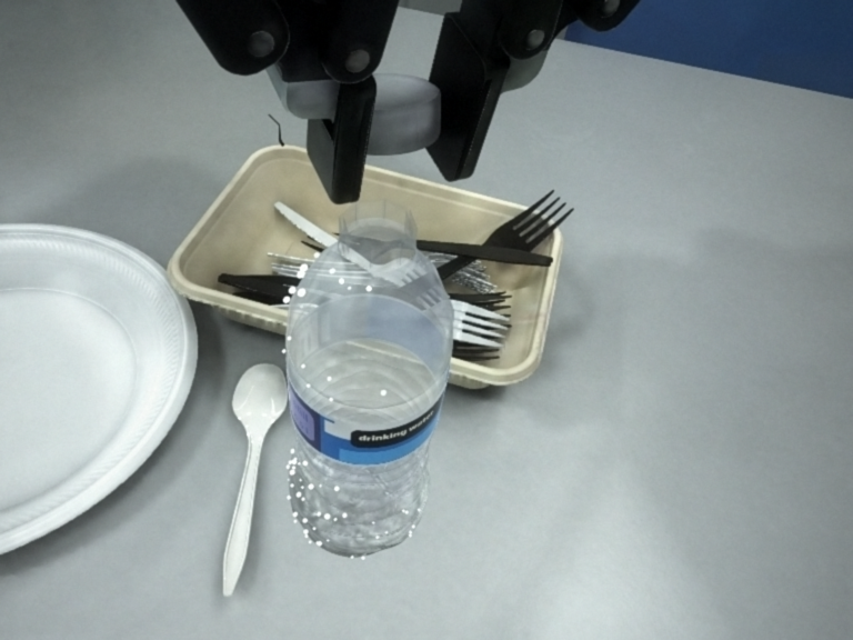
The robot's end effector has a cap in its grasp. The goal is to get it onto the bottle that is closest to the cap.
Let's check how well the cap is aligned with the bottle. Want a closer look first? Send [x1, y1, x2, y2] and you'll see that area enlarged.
[190, 20, 460, 290]
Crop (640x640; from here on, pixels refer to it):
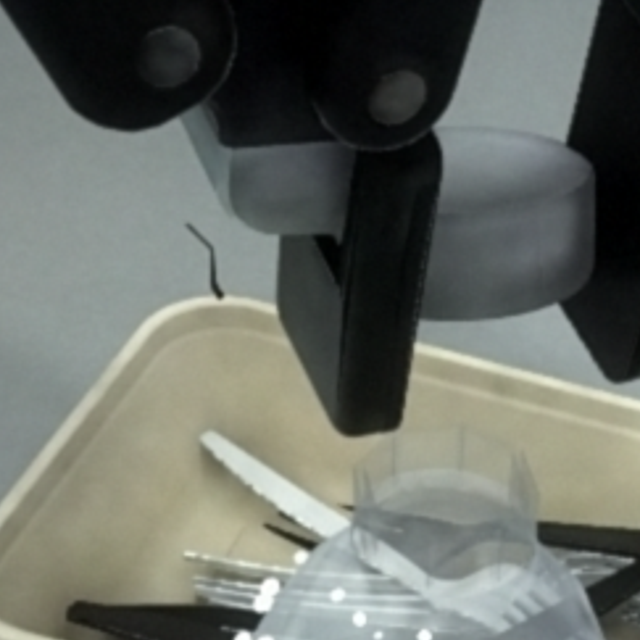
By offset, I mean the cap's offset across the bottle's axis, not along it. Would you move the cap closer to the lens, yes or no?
No
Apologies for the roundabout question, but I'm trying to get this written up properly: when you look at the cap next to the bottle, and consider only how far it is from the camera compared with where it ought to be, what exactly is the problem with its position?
It's too close to the camera
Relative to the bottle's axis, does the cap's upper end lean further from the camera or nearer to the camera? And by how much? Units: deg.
Further, 12°
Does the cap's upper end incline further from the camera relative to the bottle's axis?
Yes
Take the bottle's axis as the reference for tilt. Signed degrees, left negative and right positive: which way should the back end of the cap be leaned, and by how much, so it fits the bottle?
+6°
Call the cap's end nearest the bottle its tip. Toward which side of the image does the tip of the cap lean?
Right
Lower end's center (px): (461, 272)
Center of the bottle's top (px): (448, 480)
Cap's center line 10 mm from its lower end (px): (457, 182)
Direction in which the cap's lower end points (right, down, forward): [0.00, 0.80, 0.60]
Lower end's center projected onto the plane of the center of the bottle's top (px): (445, 493)
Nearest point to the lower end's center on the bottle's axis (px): (465, 259)
